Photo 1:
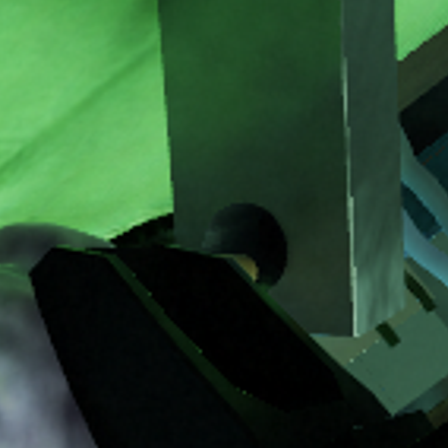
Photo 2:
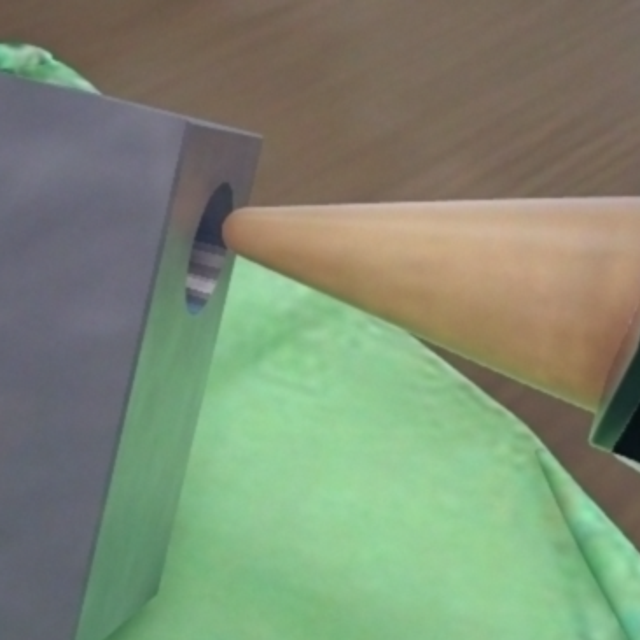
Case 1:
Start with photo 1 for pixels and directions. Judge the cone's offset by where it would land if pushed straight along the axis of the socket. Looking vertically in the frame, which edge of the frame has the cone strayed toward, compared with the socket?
The bottom edge
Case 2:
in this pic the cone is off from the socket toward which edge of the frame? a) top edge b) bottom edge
b
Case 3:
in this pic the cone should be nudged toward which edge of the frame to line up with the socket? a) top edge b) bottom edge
a
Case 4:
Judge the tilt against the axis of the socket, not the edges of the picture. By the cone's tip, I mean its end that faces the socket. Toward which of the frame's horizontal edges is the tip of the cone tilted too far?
Toward the top edge
